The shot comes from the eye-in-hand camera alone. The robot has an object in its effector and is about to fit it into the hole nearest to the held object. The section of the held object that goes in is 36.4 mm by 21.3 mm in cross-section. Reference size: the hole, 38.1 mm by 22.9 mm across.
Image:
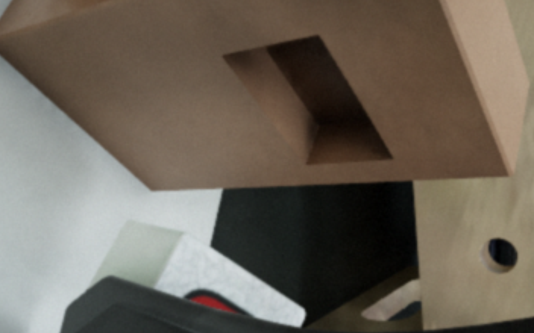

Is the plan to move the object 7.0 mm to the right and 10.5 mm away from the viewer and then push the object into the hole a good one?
No. That move goes the wrong way. Swing the object's tail end 7 degrees to the right and 12 degrees toward the viewer, pivoting on its leading end. Turn it 9 degrees clockwise, as seen from its tail end. Move the object 7.0 mm to the right and 10.5 mm toward the viewer. Then slide it straight in.
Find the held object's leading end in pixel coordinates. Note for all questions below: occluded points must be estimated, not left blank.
(219, 264)
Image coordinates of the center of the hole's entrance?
(311, 109)
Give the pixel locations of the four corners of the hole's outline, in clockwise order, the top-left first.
(220, 55), (319, 34), (394, 159), (305, 165)
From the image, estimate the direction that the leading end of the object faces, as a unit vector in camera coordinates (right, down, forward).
[0.44, -0.87, 0.21]
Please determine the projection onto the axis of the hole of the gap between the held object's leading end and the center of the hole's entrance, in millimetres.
35.8
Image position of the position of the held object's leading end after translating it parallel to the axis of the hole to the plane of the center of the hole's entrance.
(271, 125)
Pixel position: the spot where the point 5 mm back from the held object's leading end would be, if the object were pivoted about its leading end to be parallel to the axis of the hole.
(211, 286)
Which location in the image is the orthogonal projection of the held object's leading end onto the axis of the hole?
(259, 258)
